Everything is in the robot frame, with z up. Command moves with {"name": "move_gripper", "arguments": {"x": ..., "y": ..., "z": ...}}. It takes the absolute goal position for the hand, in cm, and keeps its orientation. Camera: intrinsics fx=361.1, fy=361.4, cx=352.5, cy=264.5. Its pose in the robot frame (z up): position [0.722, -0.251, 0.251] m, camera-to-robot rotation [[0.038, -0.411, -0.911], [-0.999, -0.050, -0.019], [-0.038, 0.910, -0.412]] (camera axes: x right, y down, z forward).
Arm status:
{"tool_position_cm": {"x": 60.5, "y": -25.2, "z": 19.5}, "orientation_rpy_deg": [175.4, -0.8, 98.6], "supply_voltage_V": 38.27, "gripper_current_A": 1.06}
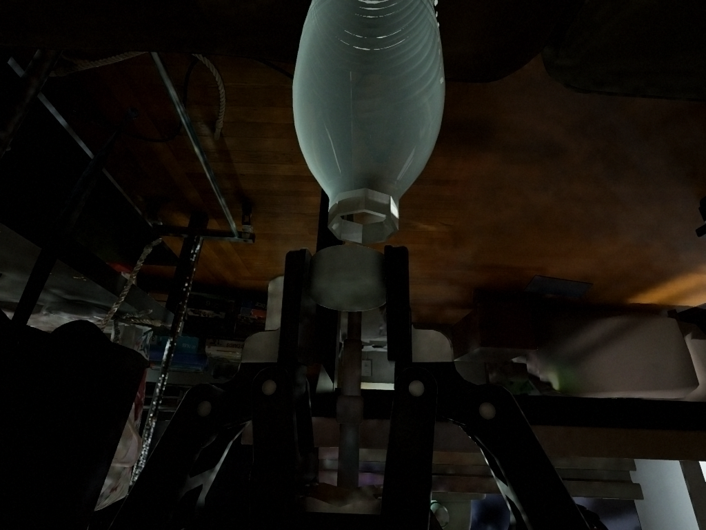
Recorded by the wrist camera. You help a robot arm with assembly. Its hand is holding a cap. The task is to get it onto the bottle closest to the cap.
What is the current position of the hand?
{"x": 60.5, "y": -25.2, "z": 19.5}
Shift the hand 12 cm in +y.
{"name": "move_gripper", "arguments": {"x": 60.5, "y": -13.2, "z": 19.5}}
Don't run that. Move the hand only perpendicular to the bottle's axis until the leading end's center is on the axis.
{"name": "move_gripper", "arguments": {"x": 61.4, "y": -25.6, "z": 19.5}}
